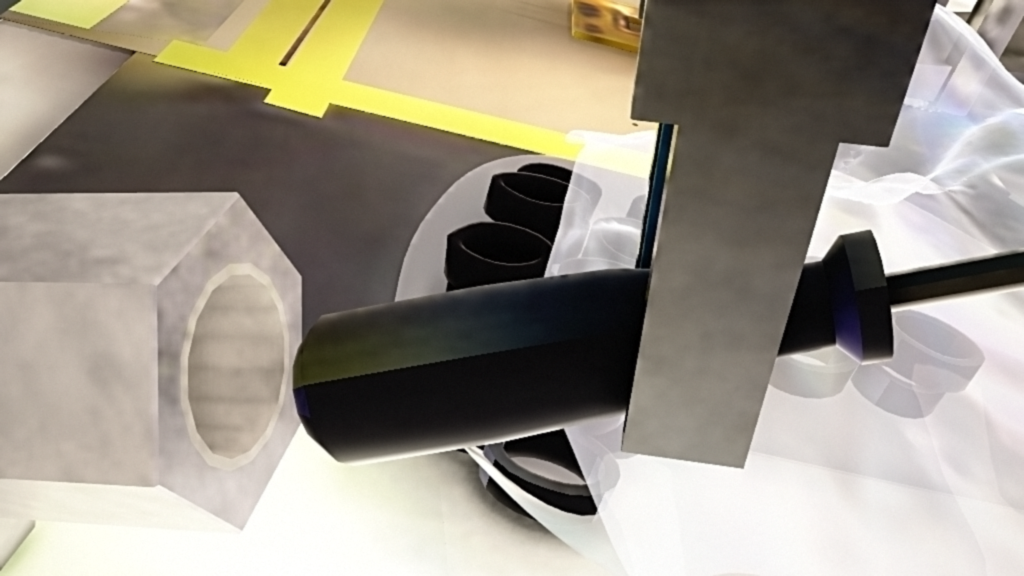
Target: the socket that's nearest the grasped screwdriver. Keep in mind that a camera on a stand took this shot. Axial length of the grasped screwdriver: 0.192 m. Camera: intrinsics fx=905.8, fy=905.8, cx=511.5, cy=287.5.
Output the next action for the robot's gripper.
Swing the grasped screwdriver's rear end 11 degrees down in the image and 7 degrees farther from the camera, pivoting on its leading end. Move the grasped screwdriver 4.0 mm up in the image and 2.8 mm closer to the camera. Then slide it straight in.
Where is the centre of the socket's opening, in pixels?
(241, 364)
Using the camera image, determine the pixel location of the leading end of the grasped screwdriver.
(323, 390)
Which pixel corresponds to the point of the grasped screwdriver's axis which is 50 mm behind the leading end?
(609, 340)
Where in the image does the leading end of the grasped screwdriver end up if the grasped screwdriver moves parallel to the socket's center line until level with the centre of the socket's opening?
(247, 388)
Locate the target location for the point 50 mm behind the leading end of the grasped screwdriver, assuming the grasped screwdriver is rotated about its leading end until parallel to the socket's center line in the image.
(619, 401)
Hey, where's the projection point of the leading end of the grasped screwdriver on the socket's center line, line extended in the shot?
(318, 366)
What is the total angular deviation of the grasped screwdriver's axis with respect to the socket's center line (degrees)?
13 degrees
